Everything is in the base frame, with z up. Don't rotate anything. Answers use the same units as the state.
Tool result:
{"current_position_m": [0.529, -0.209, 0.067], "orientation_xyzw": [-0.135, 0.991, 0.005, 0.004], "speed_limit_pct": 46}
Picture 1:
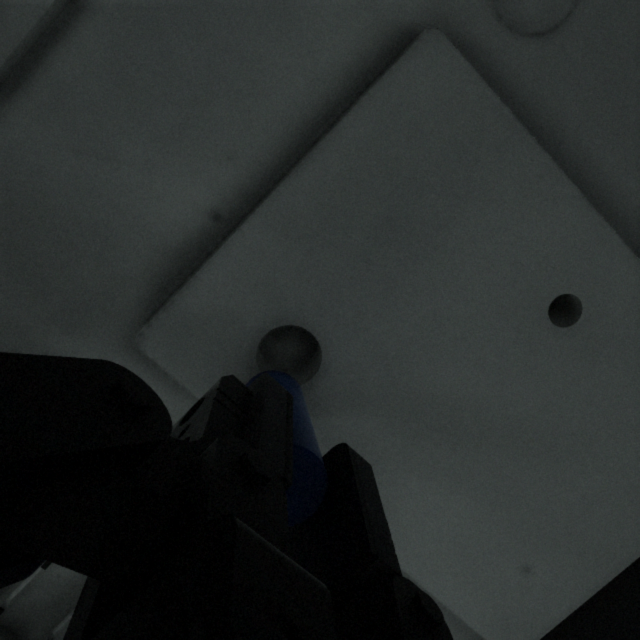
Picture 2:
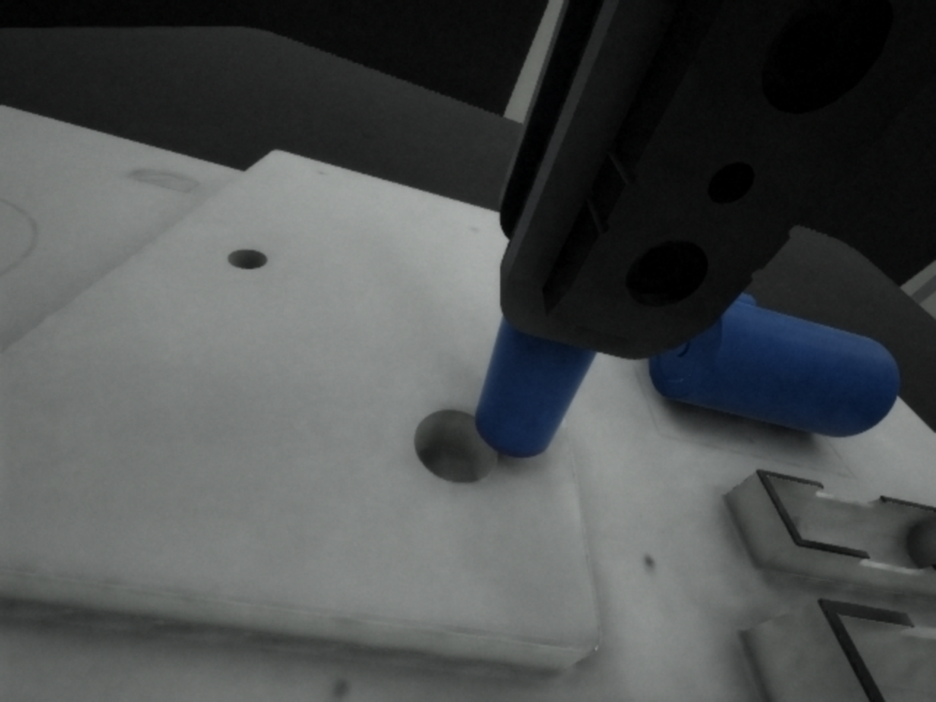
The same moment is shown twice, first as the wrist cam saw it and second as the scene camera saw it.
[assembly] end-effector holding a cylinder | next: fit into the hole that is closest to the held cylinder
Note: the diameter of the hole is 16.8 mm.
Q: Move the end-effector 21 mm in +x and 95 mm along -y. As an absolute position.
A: [0.550, -0.304, 0.067]
